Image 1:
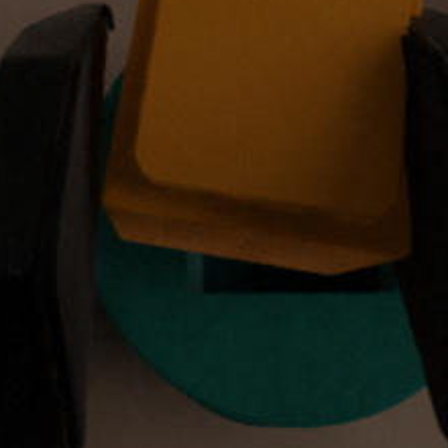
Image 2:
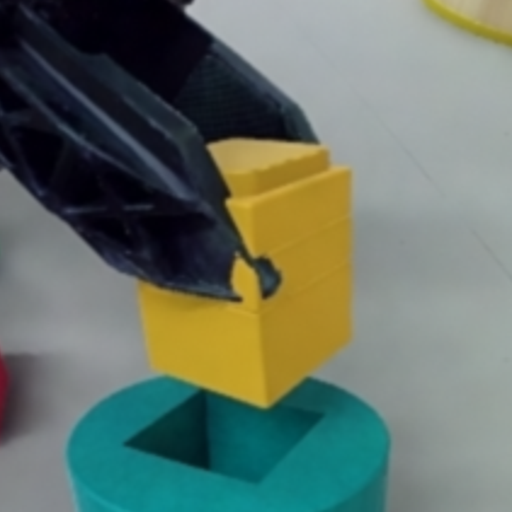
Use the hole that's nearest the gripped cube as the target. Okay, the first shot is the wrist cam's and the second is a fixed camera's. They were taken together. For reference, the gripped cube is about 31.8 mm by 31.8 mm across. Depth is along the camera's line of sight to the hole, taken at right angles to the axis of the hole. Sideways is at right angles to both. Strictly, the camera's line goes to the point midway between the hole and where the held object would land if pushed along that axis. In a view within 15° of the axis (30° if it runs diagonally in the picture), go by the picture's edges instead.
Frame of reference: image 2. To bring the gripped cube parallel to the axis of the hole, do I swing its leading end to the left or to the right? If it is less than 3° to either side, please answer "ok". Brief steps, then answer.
Leading end at (252, 353)
30 mm back along its center line: (241, 217)
If it were straight, that would be at (255, 212)
The difference has a component of 13.7 px to the left
At about 5.01 px/mm, that's 13.7 / 5.01 = 2.7 mm
Its tail end leans asin(2.7 / 30) = 5° that way, so its leading end points to the right
So: left
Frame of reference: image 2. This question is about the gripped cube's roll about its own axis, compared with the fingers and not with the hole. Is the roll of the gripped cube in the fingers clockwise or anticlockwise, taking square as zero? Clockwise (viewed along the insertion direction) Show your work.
Across its leading end, its midline runs from (198, 337) to (313, 371)
Square in the fingers, that would run from (191, 342) to (319, 365)
So it's rolled about 9° clockwise
So: clockwise
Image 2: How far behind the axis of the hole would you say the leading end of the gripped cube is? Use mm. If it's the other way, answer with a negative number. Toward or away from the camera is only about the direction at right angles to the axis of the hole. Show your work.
Leading end at (252, 353), hole at (226, 429)
Gap along the axis ≈ 15.9 mm
Pushed straight in, it lands at (253, 420)
Its miss has a component of 8.1 px away from the viewer
Scale that way ≈ 2.09 px/mm
Offset = 8.1 / 2.09 = 3.9 mm
So: 3.9
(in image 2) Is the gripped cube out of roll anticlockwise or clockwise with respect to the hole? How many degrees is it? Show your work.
Across its leading end, its midline runs from (198, 337) to (313, 371)
Matched to the hole, that would run from (191, 342) to (319, 365)
So it's rolled about 9° clockwise
So: clockwise, 9°
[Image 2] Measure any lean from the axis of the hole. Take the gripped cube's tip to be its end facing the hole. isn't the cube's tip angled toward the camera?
no
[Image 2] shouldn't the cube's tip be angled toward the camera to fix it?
yes
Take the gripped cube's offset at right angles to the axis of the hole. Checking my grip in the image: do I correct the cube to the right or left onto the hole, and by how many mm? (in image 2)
Left, 6.1 mm
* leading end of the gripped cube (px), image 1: (239, 149)
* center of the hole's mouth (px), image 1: (284, 186)
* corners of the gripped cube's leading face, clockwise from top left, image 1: (154, 35), (351, 66), (335, 276), (118, 239)
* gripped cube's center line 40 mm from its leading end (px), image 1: (273, 77)
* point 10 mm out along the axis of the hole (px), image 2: (224, 386)
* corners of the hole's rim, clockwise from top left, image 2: (120, 444), (204, 386), (326, 414), (257, 485)
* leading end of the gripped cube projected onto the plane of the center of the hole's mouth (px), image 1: (245, 168)
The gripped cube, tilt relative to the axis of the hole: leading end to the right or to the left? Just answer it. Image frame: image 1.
left
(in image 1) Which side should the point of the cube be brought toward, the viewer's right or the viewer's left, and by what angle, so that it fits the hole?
The viewer's right, 9°
